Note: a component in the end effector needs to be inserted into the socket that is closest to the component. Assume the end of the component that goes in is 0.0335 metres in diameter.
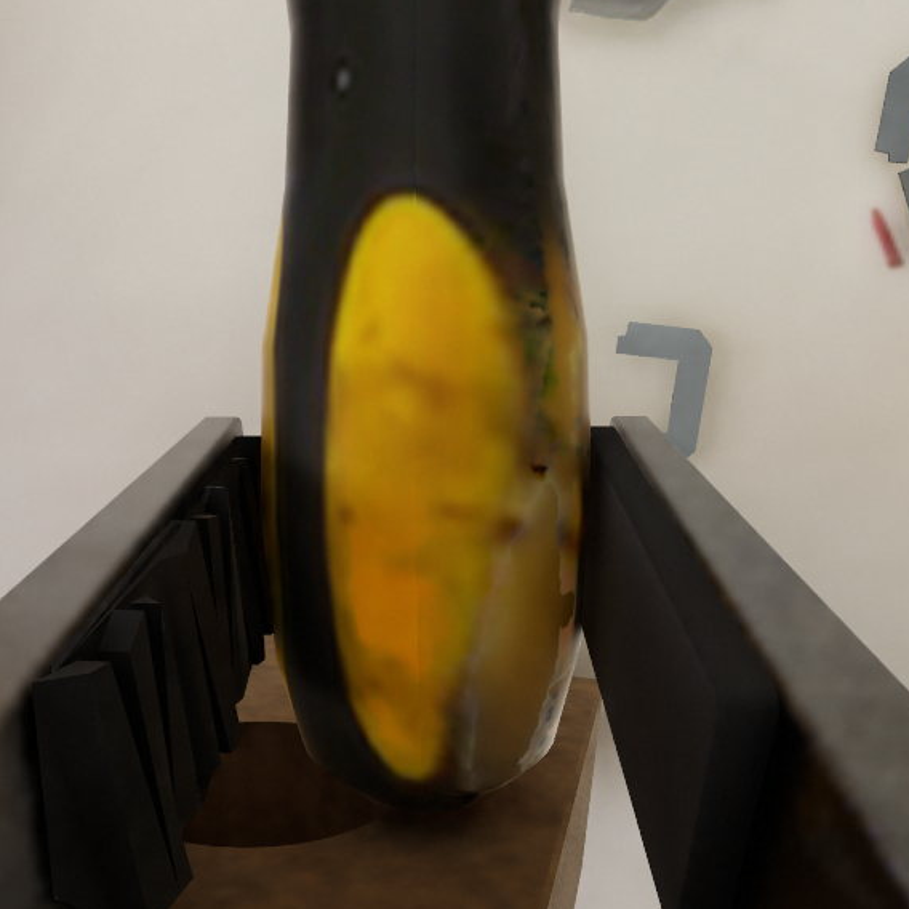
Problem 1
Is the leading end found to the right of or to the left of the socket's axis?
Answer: right
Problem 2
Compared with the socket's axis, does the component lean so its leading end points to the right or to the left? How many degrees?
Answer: right, 4°
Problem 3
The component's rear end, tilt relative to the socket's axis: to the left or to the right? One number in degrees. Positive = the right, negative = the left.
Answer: -4
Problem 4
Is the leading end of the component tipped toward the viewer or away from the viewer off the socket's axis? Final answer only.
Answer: away
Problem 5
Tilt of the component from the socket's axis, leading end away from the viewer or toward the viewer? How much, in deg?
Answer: away, 7°
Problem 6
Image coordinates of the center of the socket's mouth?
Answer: [260, 773]
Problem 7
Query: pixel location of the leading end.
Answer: [427, 776]
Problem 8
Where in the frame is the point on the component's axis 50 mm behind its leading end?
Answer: [430, 333]
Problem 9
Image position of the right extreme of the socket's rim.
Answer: [407, 778]
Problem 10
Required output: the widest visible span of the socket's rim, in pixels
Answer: 305 px
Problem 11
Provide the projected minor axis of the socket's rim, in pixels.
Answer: 126 px
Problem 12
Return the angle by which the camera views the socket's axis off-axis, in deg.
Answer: 66°
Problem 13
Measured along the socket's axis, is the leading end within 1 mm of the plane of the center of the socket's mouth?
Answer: yes
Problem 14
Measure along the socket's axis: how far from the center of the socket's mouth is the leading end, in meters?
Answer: 0.001 m
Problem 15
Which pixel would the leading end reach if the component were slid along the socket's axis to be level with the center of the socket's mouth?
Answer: [427, 783]
